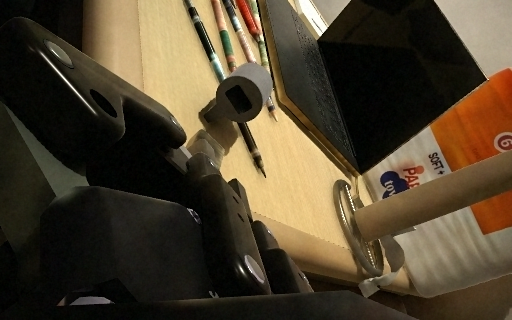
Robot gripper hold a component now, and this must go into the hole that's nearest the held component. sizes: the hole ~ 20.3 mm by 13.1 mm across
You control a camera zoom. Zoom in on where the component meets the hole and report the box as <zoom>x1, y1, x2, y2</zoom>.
<zoom>160, 40, 300, 180</zoom>
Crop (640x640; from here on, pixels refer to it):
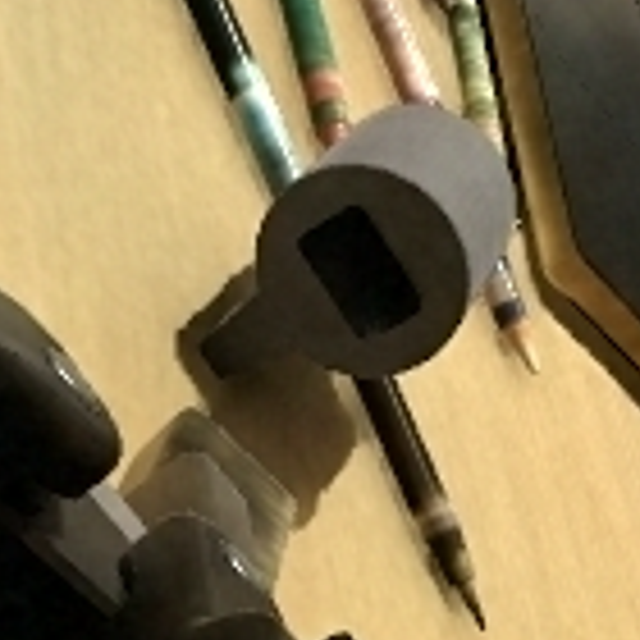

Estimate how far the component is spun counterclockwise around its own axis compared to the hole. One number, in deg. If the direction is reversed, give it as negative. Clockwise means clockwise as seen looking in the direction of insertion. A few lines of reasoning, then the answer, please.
Across its leading end, its midline runs from [161, 427] to [271, 531]
Matched to the hole, that would run from [172, 418] to [260, 539]
So it's rolled about 11° counterclockwise
Answer: 11

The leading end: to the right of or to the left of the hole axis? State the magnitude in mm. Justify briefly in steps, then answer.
Leading end at [216, 479], hole at [360, 274]
Gap along the axis ≈ 81.1 mm
Pushed straight in, it lands at [376, 275]
Its miss has a component of 16.3 px right
Scale that way ≈ 6.08 px/mm
Offset = 16.3 / 6.08 = 2.7 mm
Answer: Right, 2.7 mm

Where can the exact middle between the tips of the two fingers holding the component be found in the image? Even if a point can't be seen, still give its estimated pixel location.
[194, 634]

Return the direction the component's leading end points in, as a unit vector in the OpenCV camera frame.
[0.03, -0.39, 0.92]

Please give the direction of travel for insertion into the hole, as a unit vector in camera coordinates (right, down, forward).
[0.21, -0.44, 0.88]
